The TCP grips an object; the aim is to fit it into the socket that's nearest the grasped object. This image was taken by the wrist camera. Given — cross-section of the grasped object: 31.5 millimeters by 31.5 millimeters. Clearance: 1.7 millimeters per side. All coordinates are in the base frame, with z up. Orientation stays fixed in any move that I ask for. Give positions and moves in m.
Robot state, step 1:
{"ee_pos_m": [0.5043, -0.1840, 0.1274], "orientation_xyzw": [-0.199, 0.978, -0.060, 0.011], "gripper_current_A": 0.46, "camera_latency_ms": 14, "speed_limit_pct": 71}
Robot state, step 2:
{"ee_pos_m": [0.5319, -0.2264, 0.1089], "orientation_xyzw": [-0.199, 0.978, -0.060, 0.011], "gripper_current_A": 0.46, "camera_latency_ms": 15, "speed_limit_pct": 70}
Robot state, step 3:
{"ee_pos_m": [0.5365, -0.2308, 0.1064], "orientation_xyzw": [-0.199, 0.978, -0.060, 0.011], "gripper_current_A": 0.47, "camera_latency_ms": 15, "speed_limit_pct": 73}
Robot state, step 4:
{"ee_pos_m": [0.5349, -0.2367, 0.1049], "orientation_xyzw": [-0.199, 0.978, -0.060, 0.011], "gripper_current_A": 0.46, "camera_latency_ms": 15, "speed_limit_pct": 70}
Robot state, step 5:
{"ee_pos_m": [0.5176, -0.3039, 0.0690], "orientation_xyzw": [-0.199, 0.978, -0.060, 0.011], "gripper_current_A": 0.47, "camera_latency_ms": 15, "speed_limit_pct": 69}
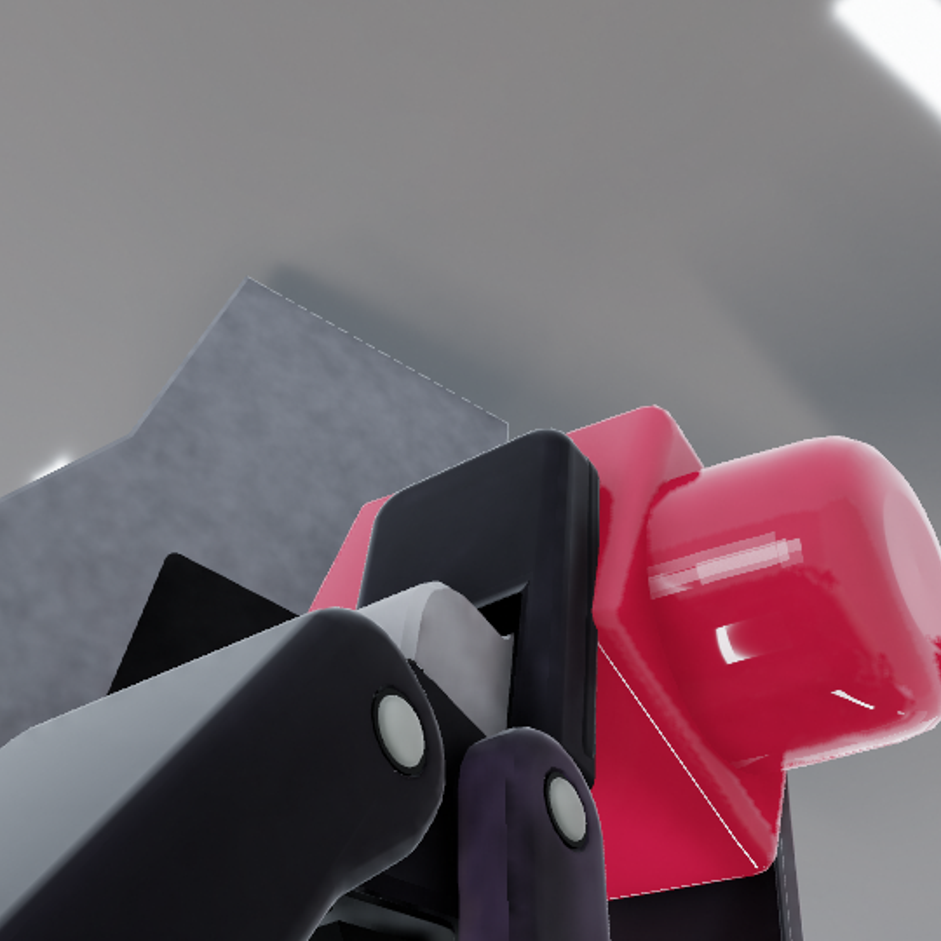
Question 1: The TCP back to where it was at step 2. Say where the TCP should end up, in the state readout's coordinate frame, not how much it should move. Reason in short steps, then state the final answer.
Now at [0.5176, -0.3039, 0.0690]
Move by [0.0143, 0.0775, 0.0399]
x: 0.5176 + 0.0143 = 0.5319
y: -0.3039 + 0.0775 = -0.2264
z: 0.0690 + 0.0399 = 0.1089
Answer: [0.5319, -0.2264, 0.1089]
